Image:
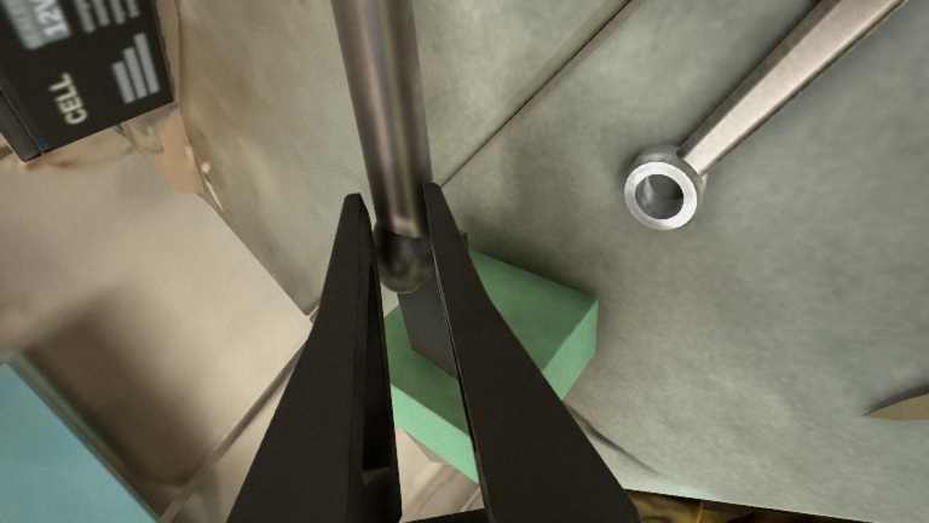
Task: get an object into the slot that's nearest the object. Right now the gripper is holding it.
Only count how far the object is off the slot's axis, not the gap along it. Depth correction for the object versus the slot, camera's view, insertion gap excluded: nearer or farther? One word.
farther
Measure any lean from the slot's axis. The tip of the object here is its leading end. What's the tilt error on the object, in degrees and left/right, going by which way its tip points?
3° left
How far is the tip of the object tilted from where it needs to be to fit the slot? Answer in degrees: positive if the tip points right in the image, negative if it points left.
-3°
